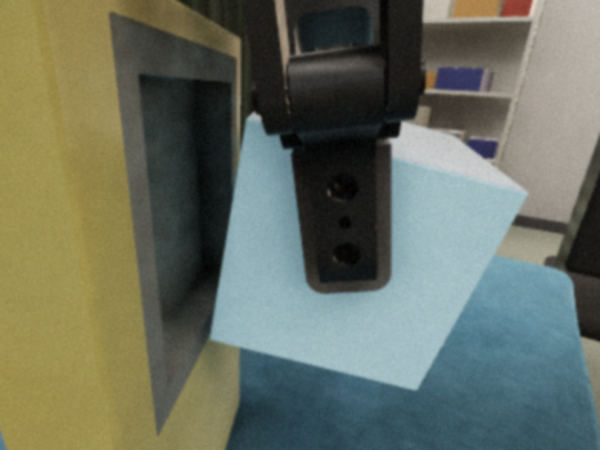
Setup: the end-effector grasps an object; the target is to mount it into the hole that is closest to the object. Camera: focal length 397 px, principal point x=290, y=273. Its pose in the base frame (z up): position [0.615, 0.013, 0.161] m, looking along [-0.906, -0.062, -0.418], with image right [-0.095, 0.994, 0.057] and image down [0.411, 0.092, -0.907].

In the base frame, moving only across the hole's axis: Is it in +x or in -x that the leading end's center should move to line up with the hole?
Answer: +x

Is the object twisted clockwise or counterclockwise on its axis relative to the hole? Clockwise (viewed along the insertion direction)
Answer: counterclockwise

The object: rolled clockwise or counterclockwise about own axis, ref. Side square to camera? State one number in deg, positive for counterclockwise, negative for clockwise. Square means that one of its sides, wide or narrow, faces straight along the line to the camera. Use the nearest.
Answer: +22

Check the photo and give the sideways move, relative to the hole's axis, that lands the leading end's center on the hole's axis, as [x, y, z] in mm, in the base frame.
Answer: [19.1, 0.0, 0.9]

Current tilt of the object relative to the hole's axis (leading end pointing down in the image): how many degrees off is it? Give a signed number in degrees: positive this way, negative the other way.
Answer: -10

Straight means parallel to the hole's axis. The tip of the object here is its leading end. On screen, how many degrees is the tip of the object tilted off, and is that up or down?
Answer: 10°, up

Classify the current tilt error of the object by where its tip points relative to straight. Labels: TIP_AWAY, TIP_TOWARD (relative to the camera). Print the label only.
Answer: TIP_TOWARD

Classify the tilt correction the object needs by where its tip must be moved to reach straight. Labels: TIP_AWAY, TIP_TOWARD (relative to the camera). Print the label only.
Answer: TIP_AWAY

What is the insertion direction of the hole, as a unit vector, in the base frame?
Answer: [0.00, -1.00, 0.00]

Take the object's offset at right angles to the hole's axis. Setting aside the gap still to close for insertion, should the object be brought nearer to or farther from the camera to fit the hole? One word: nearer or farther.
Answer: nearer

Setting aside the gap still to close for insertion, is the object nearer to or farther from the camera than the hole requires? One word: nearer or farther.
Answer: farther
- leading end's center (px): x=248, y=203
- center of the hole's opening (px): x=204, y=213
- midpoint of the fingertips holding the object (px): x=345, y=229
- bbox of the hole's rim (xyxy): [138, 73, 232, 389]
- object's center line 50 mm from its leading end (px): x=384, y=238
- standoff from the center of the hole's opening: 10 mm
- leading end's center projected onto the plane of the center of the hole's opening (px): x=220, y=200
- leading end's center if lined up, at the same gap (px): x=236, y=215
